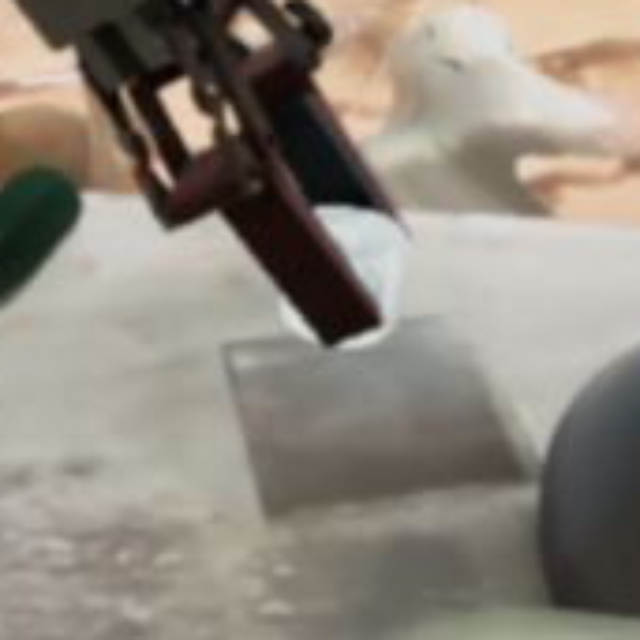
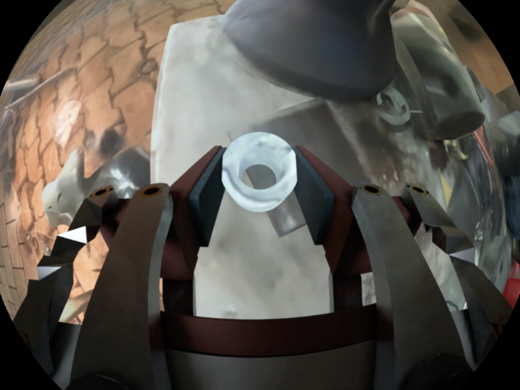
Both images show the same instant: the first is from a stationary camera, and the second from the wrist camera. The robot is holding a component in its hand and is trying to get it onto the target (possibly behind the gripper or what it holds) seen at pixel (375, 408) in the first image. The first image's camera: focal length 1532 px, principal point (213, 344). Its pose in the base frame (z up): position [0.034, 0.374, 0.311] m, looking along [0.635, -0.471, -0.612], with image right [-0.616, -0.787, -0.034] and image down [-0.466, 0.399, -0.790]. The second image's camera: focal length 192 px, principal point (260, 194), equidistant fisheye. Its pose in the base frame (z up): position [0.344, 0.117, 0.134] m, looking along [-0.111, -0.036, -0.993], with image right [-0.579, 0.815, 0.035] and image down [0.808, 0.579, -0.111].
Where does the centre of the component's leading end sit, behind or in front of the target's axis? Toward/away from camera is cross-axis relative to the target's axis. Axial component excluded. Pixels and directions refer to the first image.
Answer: behind

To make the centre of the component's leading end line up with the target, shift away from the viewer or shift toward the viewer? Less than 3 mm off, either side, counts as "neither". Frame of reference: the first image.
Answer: toward

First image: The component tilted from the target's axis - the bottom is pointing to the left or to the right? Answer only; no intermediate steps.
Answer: left
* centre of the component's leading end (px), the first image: (339, 310)
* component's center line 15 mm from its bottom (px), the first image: (343, 271)
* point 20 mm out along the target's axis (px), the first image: (377, 357)
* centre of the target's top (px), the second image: (306, 157)
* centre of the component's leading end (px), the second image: (258, 181)
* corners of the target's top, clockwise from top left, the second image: (225, 131), (324, 95), (375, 186), (277, 240)
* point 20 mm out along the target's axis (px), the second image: (314, 148)
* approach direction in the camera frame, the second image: [-0.04, 0.11, 0.99]
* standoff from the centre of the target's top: 9.7 mm
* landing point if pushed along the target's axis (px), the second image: (258, 183)
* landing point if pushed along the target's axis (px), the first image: (339, 334)
